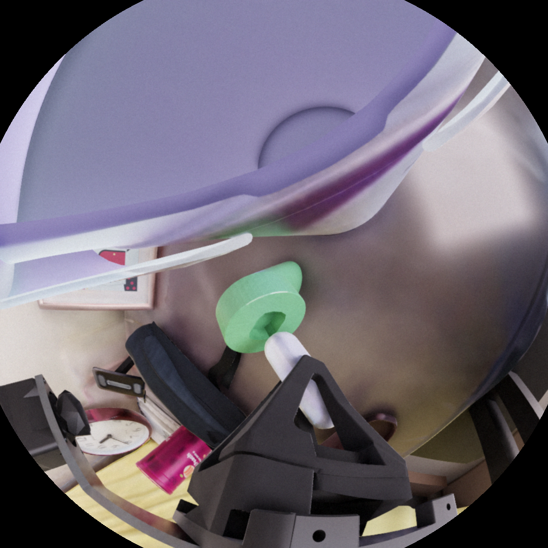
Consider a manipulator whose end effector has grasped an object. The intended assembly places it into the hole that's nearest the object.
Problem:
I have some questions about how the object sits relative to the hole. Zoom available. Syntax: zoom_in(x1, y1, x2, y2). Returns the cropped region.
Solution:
zoom_in(200, 270, 360, 430)
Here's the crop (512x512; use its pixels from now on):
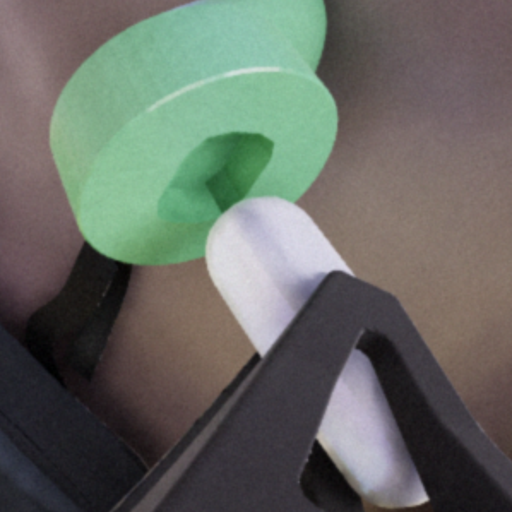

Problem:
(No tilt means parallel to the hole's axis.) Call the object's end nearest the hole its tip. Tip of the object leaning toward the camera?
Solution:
Yes

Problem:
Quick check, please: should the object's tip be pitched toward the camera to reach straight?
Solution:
No

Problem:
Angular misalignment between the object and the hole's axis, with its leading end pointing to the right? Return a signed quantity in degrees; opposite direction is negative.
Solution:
-4

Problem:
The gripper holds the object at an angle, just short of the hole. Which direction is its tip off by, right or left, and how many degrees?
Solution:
Left, 4 degrees

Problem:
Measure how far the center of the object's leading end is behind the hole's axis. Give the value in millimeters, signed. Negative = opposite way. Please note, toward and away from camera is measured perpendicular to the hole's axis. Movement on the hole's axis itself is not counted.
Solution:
2.3

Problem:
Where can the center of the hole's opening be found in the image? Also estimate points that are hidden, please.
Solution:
[215, 180]

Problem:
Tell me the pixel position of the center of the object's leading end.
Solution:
[235, 212]

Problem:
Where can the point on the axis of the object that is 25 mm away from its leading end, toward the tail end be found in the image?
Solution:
[300, 306]

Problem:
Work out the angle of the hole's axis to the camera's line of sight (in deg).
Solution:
57

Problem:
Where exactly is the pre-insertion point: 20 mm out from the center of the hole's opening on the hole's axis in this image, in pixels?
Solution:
[257, 252]

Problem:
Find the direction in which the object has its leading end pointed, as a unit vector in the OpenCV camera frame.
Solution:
[-0.50, -0.58, 0.64]

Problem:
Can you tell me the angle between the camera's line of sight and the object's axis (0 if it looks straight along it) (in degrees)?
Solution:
64

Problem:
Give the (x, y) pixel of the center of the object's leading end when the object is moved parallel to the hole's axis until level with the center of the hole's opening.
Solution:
[219, 185]

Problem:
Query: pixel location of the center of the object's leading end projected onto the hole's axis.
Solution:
[231, 208]
